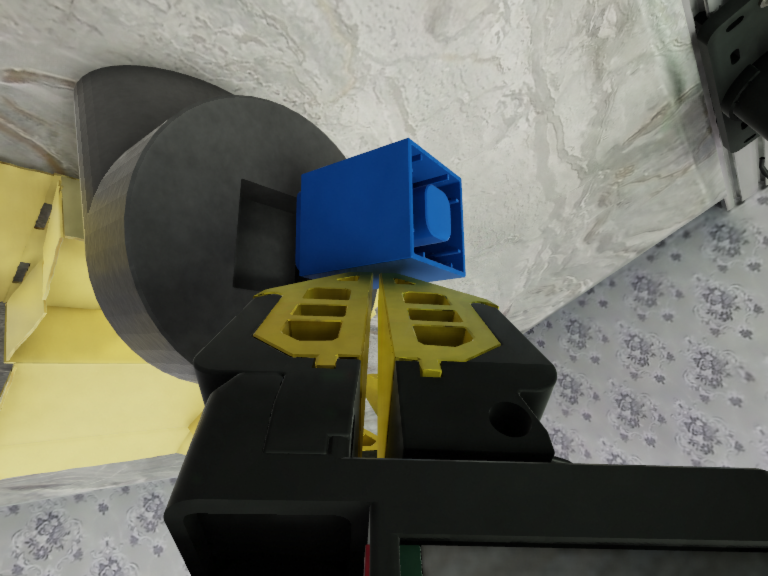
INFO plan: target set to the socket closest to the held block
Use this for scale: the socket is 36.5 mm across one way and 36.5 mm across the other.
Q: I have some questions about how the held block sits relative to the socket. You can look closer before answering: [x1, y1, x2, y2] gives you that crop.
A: [190, 90, 490, 390]
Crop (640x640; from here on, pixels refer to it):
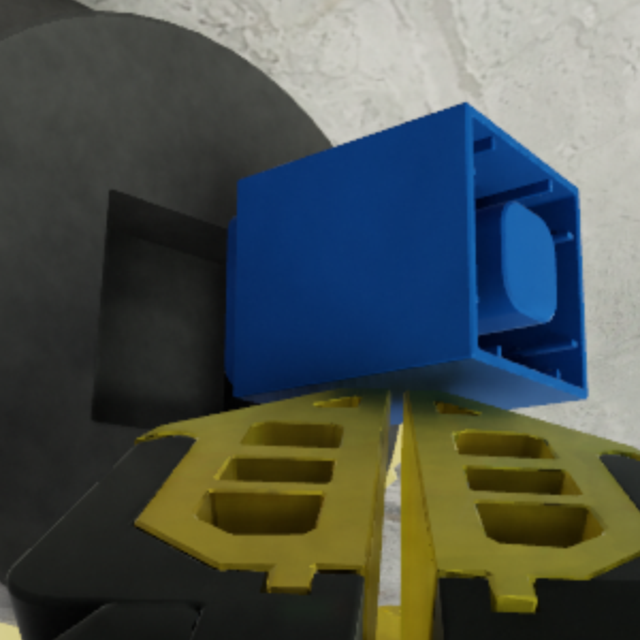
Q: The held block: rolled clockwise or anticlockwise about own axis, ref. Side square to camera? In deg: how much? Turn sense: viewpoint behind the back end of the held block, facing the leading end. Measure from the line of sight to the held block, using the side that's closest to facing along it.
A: clockwise, 21.2°
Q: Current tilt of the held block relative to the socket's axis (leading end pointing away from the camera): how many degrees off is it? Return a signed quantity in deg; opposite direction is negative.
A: -7.3
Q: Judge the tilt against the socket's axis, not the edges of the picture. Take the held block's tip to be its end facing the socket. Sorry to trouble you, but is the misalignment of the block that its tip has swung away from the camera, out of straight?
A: No
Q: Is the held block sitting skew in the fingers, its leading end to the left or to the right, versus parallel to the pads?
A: left
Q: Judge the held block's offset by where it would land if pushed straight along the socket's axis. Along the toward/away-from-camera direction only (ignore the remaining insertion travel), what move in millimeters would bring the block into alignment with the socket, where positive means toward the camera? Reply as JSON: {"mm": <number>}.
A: {"mm": 2.3}
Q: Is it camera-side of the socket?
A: No.
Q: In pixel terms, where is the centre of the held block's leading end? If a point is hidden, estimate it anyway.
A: (286, 317)
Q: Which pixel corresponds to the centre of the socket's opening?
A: (199, 327)
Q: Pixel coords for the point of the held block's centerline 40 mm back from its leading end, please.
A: (513, 266)
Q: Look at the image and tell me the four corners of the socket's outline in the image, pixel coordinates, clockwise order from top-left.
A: (109, 188), (288, 250), (278, 448), (90, 421)
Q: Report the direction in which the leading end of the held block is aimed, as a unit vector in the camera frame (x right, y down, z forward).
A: [-0.82, 0.11, 0.56]
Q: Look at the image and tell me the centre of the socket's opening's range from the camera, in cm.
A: 16.4 cm
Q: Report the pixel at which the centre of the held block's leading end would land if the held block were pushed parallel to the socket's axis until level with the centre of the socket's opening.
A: (212, 334)
